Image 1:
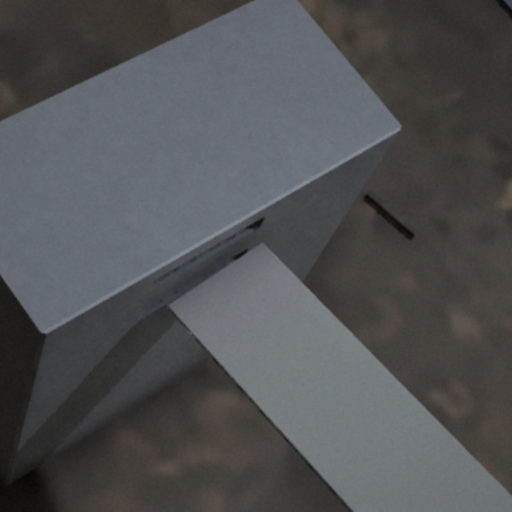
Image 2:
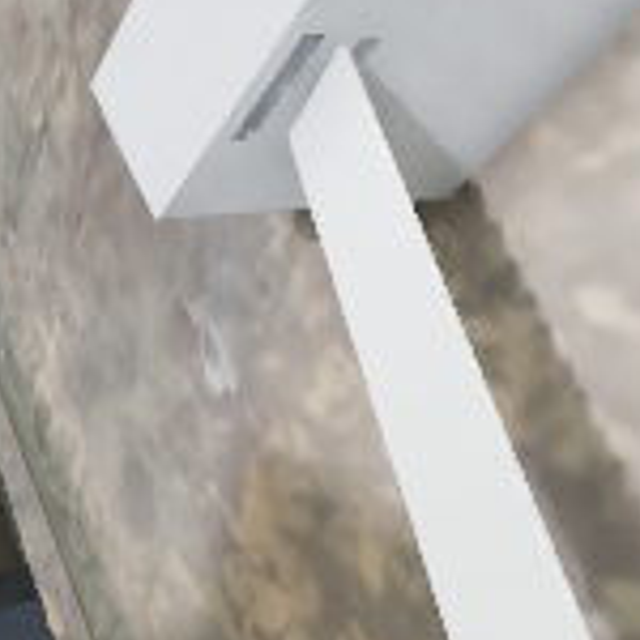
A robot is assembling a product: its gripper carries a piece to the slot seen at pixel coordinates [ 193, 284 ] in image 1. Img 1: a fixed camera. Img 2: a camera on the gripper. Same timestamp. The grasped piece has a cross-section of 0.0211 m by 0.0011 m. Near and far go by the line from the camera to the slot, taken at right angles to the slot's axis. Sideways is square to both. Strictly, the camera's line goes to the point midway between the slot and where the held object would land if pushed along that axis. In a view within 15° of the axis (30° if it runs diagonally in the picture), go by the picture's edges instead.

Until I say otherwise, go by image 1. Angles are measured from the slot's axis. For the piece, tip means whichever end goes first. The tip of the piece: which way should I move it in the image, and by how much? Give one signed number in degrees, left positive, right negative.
-6°
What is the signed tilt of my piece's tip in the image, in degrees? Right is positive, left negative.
-6°
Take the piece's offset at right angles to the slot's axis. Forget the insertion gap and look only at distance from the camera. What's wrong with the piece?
Too close to the camera.
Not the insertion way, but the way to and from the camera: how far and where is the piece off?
4.9 mm too close to the camera
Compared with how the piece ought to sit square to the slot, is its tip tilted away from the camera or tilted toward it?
Away from the camera
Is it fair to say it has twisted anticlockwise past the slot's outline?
Yes
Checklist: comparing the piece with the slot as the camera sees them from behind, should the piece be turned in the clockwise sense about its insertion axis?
Yes
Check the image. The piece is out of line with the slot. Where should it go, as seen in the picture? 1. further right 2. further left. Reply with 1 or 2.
2
